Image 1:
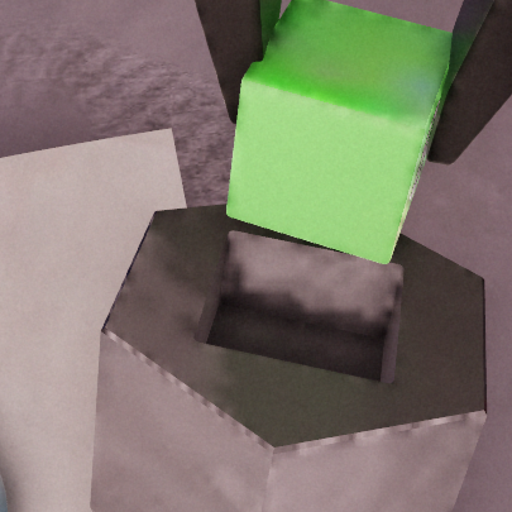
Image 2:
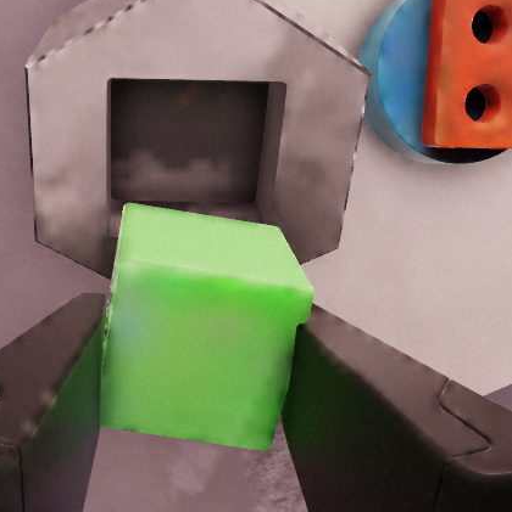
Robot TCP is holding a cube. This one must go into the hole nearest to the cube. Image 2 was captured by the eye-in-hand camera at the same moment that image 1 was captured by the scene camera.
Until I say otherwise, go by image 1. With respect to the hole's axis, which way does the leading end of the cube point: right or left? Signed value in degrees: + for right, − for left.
0
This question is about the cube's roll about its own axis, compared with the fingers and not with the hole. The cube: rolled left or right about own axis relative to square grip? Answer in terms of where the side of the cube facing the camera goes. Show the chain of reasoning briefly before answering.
Across its leading end, its midline runs from [251, 168] to [406, 214]
Square in the fingers, that would run from [248, 175] to [408, 207]
So it's rolled about 8° left
=> Left
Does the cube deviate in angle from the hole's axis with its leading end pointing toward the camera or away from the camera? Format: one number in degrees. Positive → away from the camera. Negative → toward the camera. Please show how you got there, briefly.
If it were straight, the cube would be seen about 58° from end-on
It's seen about 50° from end-on
Its back end leans 58 - 50 = 8° toward the camera, so its leading end points away from the camera
=> 8
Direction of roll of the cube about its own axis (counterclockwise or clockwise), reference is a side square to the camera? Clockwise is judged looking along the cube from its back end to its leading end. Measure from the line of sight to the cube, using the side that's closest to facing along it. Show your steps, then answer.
Across its leading end, its midline runs from [251, 168] to [406, 214]
Square to the camera, that would run from [248, 175] to [408, 207]
So it's rolled about 8° clockwise
=> Clockwise
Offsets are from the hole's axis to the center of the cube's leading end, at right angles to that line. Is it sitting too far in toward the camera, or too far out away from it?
Too far out away from it
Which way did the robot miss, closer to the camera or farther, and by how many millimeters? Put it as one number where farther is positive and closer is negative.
+19.6 mm
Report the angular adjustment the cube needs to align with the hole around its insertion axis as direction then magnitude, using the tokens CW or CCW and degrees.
CCW 8
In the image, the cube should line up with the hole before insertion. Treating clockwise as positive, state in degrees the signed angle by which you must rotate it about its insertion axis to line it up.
-8°
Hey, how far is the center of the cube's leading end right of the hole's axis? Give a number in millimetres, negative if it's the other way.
0.0
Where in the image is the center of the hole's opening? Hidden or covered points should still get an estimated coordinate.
[305, 300]
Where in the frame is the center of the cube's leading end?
[327, 191]
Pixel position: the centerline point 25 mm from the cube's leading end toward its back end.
[353, 66]
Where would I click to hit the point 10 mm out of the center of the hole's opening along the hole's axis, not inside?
[315, 249]
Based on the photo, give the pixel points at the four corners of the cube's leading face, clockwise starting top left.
[275, 124], [423, 167], [387, 268], [224, 217]
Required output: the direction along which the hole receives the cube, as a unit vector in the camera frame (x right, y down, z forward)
[-0.10, 0.81, 0.58]
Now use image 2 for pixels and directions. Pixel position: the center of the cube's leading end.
[187, 284]
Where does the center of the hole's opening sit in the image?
[191, 164]
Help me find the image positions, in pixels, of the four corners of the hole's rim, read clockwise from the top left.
[106, 77], [288, 81], [267, 240], [106, 236]
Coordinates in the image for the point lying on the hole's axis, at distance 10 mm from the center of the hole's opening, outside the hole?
[195, 187]
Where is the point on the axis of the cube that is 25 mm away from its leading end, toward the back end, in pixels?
[197, 354]
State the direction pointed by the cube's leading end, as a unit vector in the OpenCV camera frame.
[0.02, -0.36, 0.93]
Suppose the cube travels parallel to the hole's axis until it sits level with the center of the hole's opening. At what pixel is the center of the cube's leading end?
[185, 261]
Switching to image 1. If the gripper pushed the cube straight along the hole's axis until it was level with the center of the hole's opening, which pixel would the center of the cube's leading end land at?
[319, 231]
